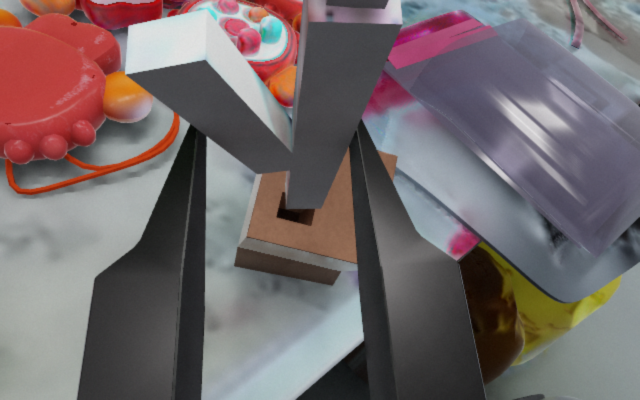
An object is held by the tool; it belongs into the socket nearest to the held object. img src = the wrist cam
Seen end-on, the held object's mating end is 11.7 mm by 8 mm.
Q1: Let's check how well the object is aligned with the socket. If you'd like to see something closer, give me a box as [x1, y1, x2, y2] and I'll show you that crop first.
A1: [210, 160, 340, 290]
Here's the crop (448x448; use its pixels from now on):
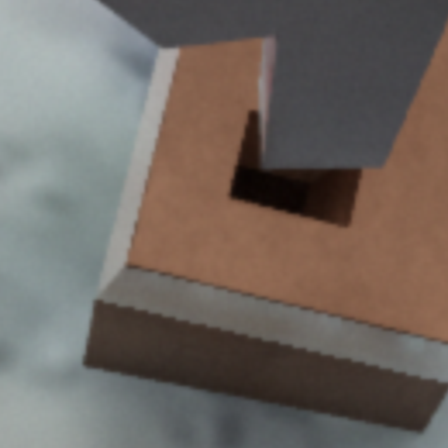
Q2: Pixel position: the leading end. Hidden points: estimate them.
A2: [321, 125]
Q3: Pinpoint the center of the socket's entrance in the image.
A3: [299, 168]
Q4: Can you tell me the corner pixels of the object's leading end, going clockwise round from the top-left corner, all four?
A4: [259, 83], [379, 83], [383, 168], [260, 169]
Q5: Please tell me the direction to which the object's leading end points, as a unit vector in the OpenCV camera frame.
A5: [-0.12, 0.25, 0.96]
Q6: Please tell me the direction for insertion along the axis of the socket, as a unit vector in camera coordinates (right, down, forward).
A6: [-0.24, 0.17, 0.96]
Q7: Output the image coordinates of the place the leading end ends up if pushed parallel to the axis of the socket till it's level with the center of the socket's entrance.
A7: [262, 177]
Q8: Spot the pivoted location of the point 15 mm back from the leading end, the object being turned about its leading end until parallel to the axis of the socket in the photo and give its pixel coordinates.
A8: [358, 93]
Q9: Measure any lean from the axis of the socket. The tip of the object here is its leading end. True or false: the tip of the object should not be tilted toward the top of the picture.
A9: False
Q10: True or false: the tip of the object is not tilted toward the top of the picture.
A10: True
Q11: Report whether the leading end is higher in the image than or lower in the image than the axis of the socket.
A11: Lower
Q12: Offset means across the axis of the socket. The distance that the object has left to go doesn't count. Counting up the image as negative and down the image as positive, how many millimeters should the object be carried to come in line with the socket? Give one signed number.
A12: -1 mm
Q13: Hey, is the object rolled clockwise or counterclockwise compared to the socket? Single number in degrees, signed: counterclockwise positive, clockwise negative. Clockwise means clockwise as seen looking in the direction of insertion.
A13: 14
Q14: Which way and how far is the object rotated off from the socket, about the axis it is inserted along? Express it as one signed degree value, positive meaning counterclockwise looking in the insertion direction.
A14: +14°
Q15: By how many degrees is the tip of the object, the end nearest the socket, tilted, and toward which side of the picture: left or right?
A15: 7° to the right
